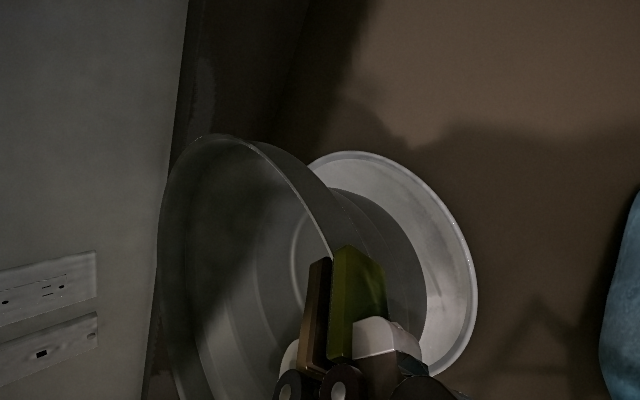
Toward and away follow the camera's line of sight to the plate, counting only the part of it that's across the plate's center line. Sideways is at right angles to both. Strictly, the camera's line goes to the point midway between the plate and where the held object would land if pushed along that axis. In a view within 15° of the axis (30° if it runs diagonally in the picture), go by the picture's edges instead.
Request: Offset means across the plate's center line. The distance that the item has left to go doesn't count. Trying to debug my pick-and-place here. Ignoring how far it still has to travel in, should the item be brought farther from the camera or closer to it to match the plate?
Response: Farther

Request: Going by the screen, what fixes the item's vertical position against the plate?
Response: Bring it higher

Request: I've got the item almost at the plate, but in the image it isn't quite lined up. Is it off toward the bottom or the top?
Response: bottom

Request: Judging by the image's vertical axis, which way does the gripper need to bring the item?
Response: Up

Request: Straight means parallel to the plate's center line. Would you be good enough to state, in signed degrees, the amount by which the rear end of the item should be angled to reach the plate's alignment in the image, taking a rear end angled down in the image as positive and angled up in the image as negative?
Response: +5.0°

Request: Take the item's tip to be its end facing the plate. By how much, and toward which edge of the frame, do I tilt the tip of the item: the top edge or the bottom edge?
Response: 5.0° toward the top edge
